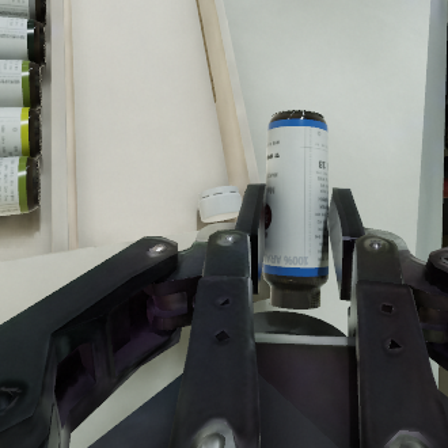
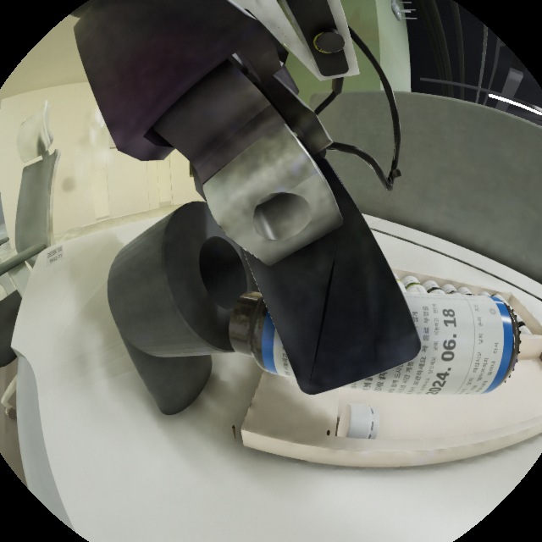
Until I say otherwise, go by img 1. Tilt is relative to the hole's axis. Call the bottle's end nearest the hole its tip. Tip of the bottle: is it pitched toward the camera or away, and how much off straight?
Toward, 19°
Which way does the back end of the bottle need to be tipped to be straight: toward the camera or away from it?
The back end needs to be tipped toward the camera.
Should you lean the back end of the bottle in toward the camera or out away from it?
toward
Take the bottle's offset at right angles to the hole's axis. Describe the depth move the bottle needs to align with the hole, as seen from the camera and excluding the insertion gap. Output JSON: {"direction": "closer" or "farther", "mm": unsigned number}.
{"direction": "closer", "mm": 17}
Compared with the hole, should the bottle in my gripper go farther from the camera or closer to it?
It should go closer to the camera.
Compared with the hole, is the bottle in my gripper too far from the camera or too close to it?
It's too far from the camera.
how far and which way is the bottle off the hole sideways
5 mm right
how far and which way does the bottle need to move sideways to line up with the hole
5 mm left
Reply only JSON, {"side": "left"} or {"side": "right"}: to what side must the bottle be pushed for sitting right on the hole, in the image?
{"side": "left"}
